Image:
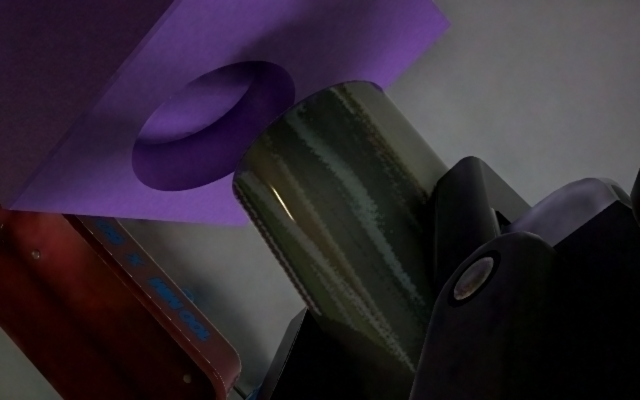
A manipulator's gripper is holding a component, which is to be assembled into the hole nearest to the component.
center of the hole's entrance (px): x=218, y=131
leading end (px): x=309, y=145
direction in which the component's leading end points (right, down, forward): [-0.55, -0.76, 0.35]
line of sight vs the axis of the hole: 58 deg
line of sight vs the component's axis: 65 deg

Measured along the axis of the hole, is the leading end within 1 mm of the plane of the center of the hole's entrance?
no
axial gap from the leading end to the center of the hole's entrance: 13.8 mm
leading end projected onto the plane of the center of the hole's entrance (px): x=270, y=92
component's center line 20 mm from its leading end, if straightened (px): x=374, y=232

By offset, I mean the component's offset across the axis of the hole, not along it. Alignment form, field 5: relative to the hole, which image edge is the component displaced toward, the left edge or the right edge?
Right edge

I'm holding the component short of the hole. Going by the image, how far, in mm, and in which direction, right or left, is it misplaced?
12.1 mm, right

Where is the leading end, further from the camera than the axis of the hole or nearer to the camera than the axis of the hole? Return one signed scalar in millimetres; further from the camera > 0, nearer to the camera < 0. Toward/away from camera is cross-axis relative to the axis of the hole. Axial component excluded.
-0.5
